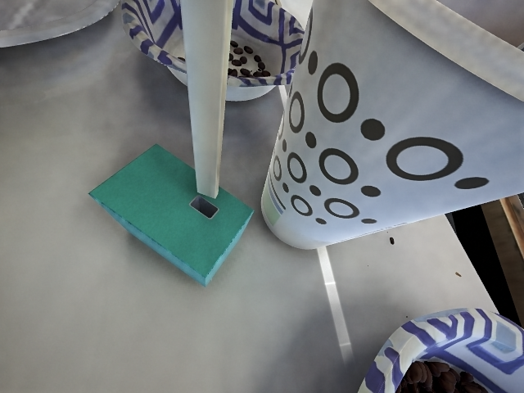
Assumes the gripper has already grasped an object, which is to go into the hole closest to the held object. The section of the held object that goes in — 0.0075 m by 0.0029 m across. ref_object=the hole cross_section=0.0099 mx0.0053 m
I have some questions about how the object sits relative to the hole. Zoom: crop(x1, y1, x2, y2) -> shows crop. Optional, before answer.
crop(150, 140, 250, 240)
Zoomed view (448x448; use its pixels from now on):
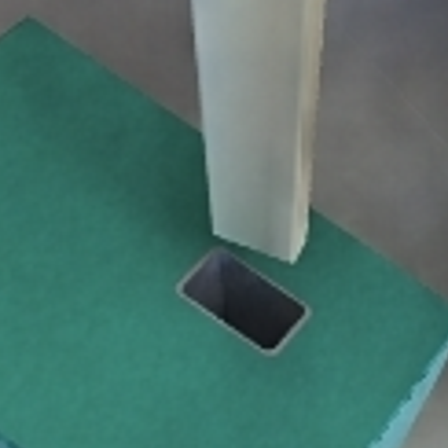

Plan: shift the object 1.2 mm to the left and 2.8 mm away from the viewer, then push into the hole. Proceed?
Not yet. That move goes the wrong way. Twist the object 15° clockwise, as seen from its upper end. Move the object 1.2 mm to the left and 2.8 mm toward the viewer. Then guide it straight in.

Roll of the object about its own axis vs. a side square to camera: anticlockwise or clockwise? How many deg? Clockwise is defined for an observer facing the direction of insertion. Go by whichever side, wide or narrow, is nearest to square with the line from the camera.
23° clockwise

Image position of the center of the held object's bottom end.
(259, 235)

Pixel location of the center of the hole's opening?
(244, 300)

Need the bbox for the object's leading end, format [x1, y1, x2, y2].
[210, 206, 307, 264]

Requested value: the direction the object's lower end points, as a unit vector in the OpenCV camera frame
[-0.23, 0.48, 0.85]

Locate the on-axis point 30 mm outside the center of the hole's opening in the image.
(242, 97)

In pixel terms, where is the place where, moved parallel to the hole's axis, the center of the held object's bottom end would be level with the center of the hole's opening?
(258, 271)

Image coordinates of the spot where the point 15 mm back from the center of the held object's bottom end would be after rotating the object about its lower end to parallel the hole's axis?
(261, 134)
